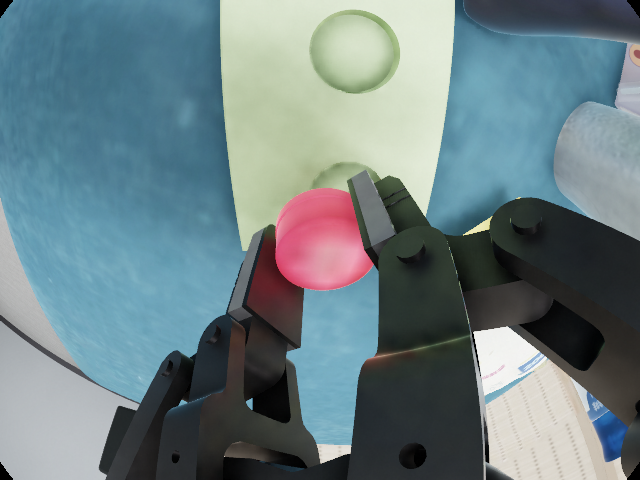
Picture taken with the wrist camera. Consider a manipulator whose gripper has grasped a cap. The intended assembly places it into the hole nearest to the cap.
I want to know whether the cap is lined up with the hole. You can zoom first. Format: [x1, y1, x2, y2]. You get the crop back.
[190, 90, 440, 340]
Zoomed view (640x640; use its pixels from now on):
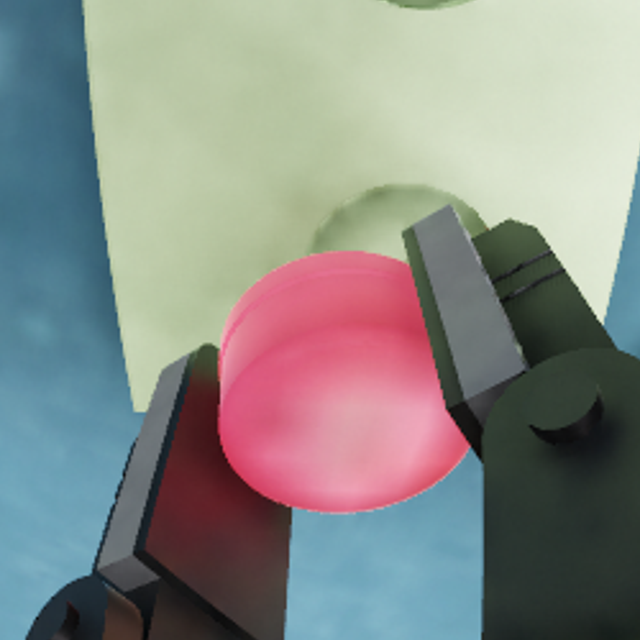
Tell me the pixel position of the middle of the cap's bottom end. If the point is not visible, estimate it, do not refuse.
[340, 352]
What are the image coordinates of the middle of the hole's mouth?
[402, 277]
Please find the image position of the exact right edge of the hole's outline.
[499, 266]
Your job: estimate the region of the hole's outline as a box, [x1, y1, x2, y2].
[303, 183, 499, 361]
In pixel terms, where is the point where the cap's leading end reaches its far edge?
[354, 433]
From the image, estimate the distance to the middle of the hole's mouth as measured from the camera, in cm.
11.2 cm
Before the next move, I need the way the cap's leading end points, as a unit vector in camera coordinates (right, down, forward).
[-0.08, -0.67, 0.74]
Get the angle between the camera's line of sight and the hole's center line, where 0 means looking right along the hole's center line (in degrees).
27°
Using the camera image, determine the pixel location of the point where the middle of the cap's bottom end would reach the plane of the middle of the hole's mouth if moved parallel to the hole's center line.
[337, 265]
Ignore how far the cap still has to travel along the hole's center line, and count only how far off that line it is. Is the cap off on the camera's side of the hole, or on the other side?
the camera's side
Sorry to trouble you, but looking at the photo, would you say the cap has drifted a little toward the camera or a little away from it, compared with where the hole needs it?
toward
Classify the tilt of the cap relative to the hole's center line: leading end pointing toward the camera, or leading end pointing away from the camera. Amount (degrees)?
toward, 8°
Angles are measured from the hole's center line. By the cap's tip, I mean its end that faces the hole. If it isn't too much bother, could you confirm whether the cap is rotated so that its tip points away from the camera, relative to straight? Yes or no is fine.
No
